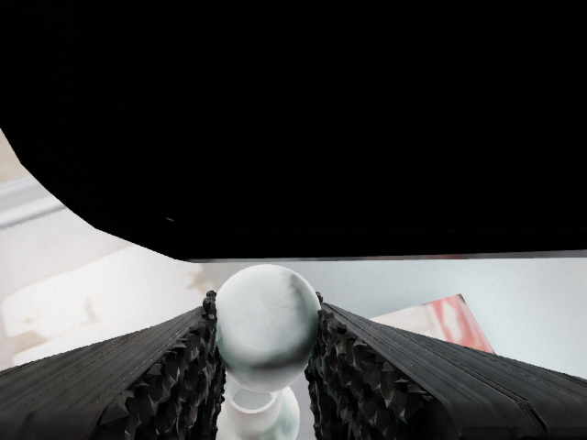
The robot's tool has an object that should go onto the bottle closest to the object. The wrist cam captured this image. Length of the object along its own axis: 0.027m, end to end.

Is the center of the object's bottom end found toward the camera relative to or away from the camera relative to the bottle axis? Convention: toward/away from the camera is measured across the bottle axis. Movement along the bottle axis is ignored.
away
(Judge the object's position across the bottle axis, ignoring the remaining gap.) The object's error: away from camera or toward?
Away from the camera.
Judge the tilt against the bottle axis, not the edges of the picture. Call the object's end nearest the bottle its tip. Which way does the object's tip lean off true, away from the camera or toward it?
Away
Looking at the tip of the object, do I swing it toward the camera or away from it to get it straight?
Toward
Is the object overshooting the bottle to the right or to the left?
right
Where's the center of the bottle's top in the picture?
(252, 383)
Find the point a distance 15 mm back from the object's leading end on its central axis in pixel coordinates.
(266, 327)
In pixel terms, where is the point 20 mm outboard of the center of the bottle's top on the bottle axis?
(252, 360)
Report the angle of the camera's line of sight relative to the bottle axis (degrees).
17°
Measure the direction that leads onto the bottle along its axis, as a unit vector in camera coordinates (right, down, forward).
[-0.07, 0.59, 0.80]
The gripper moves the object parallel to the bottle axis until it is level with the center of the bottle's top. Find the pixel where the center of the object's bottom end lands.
(263, 377)
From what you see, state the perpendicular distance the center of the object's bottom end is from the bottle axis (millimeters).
3.7 mm
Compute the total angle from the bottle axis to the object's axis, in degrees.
6°
